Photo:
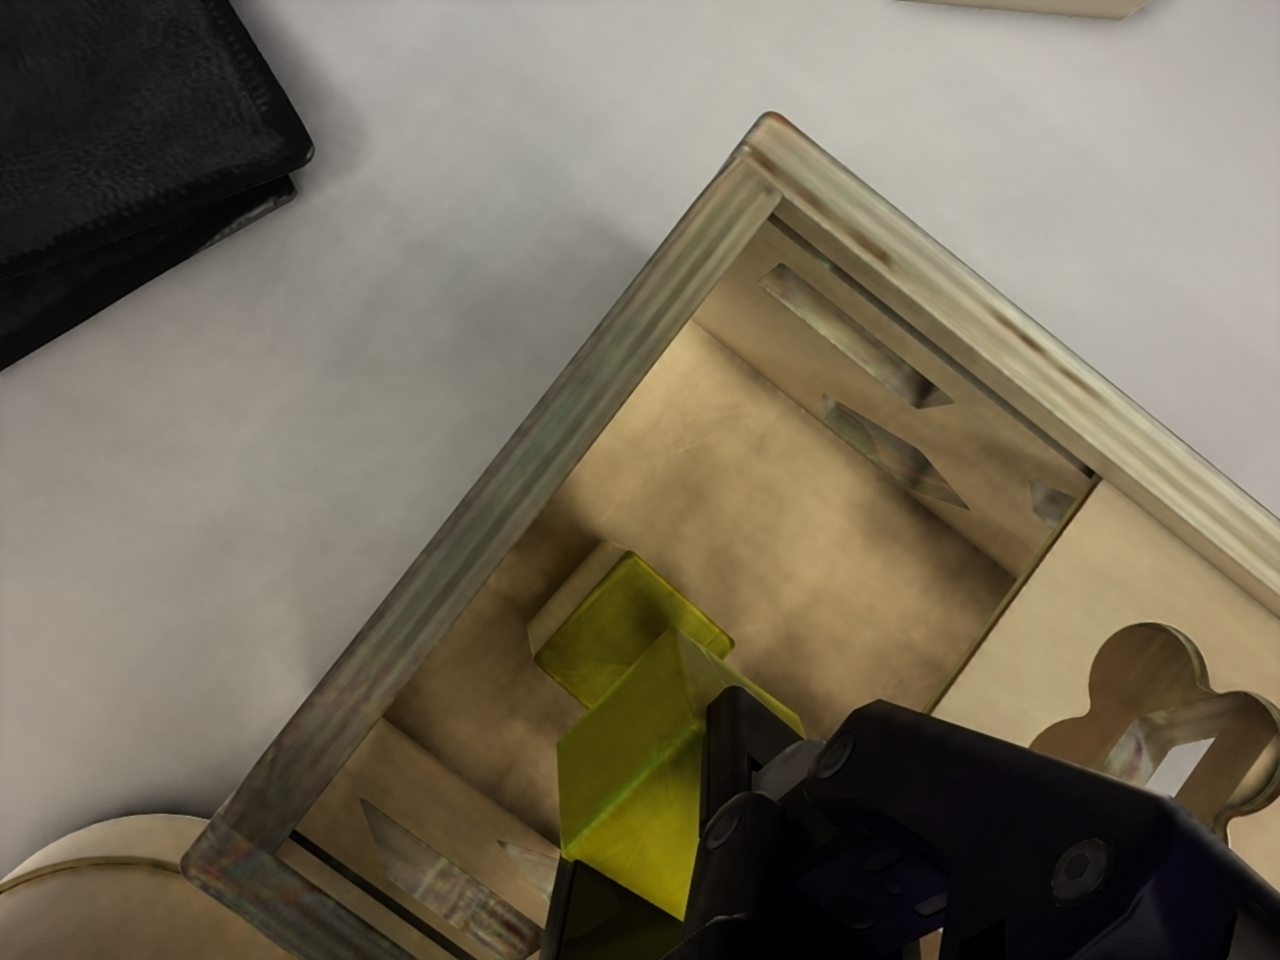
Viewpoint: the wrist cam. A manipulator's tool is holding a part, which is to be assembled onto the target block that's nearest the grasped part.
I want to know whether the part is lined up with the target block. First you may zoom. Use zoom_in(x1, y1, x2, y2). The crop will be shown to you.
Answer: zoom_in(340, 400, 900, 960)
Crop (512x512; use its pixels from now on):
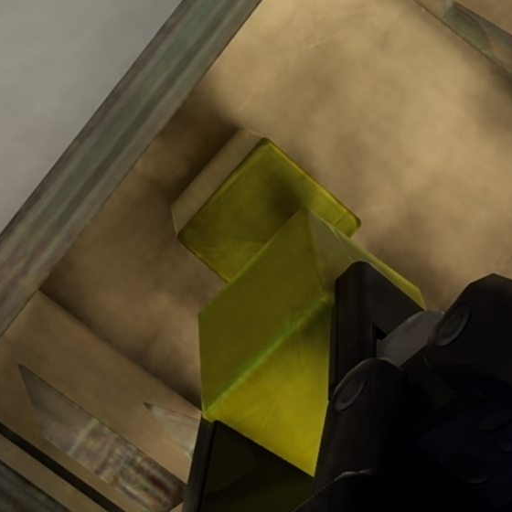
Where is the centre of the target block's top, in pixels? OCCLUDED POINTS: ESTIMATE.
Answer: x=270, y=231
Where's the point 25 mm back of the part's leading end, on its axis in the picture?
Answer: x=325, y=391
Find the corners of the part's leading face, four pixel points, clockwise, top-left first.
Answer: x=303, y=203, x=420, y=288, x=313, y=390, x=195, y=313
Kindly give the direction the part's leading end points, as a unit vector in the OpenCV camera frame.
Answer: [-0.09, -0.42, 0.90]
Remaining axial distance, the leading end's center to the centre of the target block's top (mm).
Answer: Hard to tell from nearly end-on: roughly 19 to 46 mm. A side view would settle it.
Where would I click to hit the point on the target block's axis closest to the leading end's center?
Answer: x=292, y=259
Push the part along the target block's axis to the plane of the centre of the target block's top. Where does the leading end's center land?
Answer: x=284, y=266
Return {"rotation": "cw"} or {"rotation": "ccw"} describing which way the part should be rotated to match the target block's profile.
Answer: {"rotation": "cw"}
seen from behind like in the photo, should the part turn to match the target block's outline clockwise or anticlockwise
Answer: clockwise
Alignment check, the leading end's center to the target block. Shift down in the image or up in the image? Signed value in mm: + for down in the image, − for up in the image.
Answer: -8
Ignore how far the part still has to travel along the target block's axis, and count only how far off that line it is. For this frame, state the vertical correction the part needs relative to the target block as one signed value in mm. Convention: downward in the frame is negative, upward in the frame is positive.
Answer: +8 mm
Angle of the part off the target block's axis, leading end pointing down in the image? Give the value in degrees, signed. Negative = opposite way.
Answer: -25
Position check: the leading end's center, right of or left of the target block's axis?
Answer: right
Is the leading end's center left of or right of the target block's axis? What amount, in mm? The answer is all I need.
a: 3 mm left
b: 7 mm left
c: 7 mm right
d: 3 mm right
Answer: d
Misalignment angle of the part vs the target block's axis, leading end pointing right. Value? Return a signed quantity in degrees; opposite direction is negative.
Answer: 0
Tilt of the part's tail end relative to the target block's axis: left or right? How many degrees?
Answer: 0°
